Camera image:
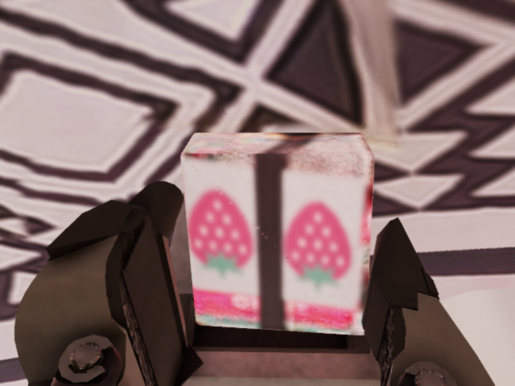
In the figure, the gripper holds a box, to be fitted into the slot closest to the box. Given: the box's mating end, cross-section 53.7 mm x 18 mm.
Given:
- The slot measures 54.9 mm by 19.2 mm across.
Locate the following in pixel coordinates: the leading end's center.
(280, 312)
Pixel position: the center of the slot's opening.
(269, 321)
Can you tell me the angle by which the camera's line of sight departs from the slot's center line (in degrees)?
34
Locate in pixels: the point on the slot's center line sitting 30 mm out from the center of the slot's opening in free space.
(269, 262)
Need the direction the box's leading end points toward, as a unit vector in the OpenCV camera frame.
[-0.03, 0.91, 0.41]
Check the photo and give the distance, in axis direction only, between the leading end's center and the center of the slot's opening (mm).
5.6
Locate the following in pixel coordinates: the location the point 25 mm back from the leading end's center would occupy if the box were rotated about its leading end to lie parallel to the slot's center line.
(281, 261)
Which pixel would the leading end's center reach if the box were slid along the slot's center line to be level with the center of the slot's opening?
(280, 322)
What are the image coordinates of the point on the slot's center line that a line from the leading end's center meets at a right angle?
(269, 312)
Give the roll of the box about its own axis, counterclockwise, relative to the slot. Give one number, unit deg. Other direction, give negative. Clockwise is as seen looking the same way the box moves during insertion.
-2
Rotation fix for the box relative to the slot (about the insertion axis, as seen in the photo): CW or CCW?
CCW
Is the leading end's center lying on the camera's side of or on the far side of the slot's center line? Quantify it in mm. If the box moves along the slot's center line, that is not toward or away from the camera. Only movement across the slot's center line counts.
0.2 mm to the camera's side
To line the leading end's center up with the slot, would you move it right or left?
Left
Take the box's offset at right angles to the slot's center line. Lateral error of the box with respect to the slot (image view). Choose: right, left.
Right
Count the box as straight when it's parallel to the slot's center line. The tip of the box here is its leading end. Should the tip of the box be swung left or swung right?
It should be swung right.
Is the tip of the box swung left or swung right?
It's swung left.
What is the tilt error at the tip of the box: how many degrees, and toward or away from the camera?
16° toward the camera
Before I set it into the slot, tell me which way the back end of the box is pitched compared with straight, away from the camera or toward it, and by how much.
Away from the camera by 16°
